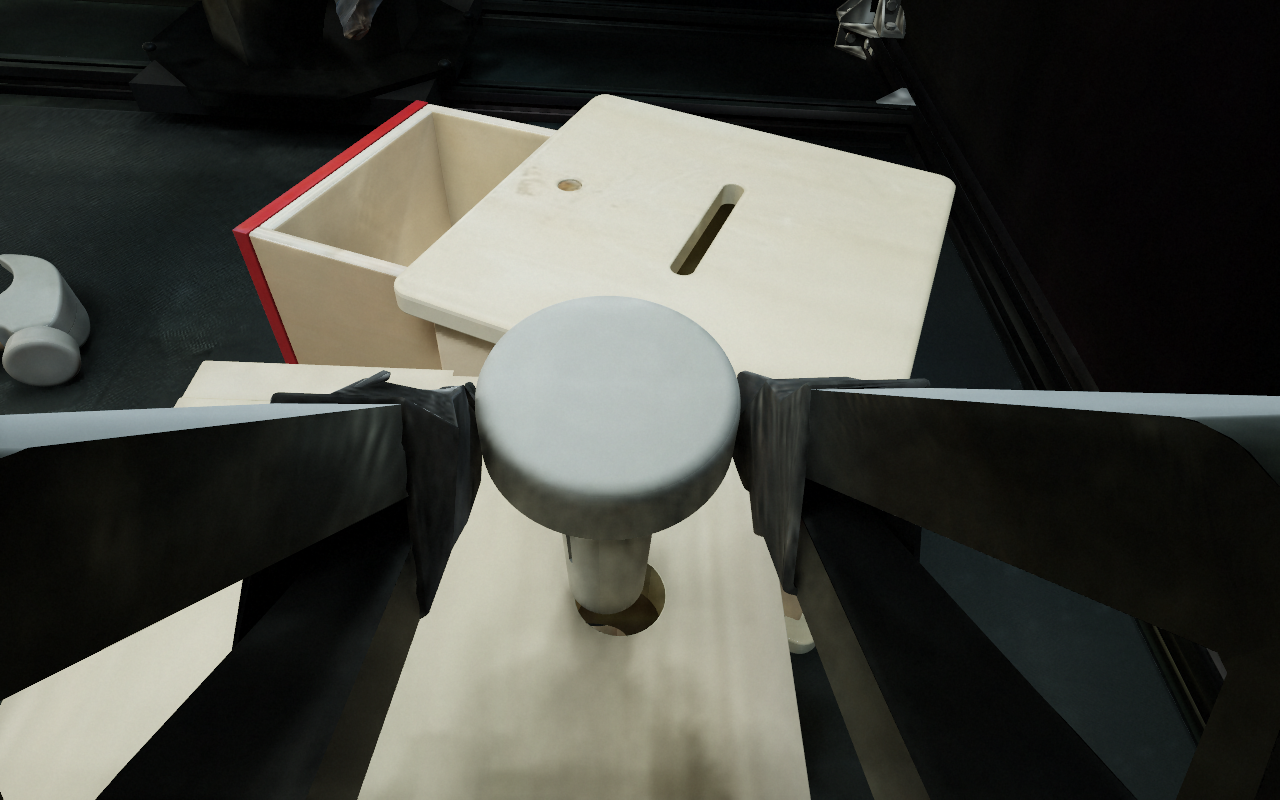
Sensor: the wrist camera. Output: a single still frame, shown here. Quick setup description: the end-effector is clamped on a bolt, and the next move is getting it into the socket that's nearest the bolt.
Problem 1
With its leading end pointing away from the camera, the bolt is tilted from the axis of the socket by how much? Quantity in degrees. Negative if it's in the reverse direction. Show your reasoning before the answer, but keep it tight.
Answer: If it were straight, the bolt would be seen about 31° from end-on
It's seen about 25° from end-on
Its rear end leans 31 - 25 = 6° nearer to the camera, so its leading end points further from the camera
So: 6
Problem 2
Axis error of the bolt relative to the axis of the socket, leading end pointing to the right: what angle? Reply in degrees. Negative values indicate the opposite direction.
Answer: 1
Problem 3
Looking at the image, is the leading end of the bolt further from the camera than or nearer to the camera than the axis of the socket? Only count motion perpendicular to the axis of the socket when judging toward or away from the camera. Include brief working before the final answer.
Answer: Leading end at [606, 579], socket at [620, 593]
Gap along the axis ≈ 1.1 mm
Pushed straight in, it lands at [606, 582]
Its miss has a component of 10.5 px further from the camera
Scale that way ≈ 4.89 px/mm
Offset = 10.5 / 4.89 = 2.1 mm
So: Further
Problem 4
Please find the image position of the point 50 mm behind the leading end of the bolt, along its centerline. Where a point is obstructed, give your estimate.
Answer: [608, 410]
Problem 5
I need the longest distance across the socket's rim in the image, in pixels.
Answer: 91 px
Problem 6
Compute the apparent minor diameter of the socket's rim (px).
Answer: 80 px
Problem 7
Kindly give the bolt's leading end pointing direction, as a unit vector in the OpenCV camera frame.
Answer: [-0.04, 0.62, 0.78]
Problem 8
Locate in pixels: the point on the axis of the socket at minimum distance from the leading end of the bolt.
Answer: [620, 590]
